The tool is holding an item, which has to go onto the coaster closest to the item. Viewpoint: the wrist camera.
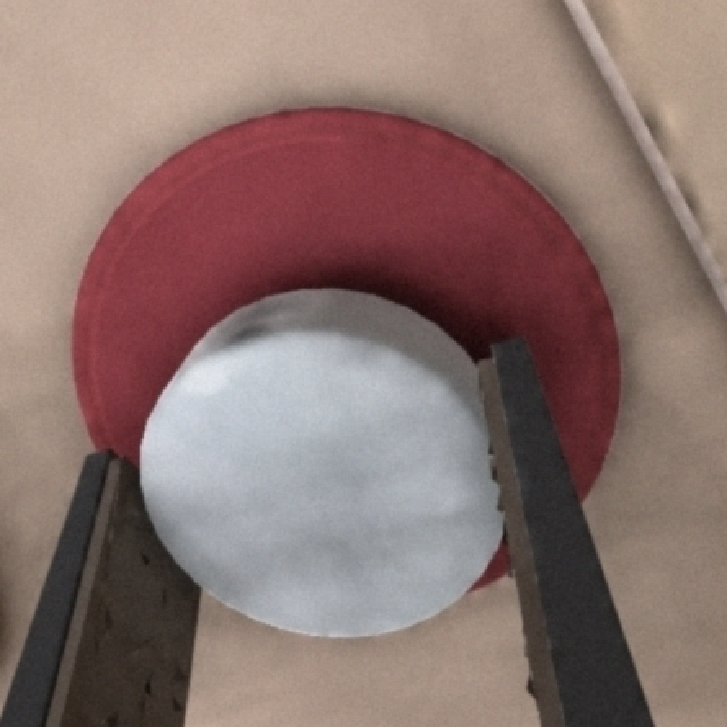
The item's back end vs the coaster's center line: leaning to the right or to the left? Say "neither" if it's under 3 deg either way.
neither
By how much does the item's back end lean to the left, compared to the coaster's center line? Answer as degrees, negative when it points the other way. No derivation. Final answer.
-1
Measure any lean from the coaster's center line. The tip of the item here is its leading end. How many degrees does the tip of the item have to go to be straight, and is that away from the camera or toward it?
3°, away from the camera
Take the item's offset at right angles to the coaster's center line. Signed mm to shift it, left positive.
2.2 mm
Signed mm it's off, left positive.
-2.2 mm
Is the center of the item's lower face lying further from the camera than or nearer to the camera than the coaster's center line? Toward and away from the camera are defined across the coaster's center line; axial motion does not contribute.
further
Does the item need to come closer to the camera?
Yes.
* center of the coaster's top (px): (331, 397)
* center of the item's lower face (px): (332, 441)
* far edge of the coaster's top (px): (268, 599)
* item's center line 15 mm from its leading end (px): (317, 501)
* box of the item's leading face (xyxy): [172, 286, 501, 570]
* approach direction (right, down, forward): [0.16, -0.42, 0.89]
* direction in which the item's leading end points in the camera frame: [0.15, -0.46, 0.87]
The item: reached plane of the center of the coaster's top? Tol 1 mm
no
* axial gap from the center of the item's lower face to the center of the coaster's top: 11.3 mm
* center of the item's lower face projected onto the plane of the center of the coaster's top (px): (342, 407)
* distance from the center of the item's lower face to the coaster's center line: 2.5 mm
